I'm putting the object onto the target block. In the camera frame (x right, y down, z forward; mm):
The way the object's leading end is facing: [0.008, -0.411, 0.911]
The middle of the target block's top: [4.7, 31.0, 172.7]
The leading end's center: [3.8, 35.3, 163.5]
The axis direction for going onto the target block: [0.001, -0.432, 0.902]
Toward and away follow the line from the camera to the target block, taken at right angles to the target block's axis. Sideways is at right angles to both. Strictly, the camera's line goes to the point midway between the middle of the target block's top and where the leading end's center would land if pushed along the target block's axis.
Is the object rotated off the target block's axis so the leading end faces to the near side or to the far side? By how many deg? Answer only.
Far side, 1 deg
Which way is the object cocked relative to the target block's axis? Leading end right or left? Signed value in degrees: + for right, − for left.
0
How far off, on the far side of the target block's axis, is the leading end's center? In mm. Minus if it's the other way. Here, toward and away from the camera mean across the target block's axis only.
-0.1
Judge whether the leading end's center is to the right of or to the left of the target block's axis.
Left
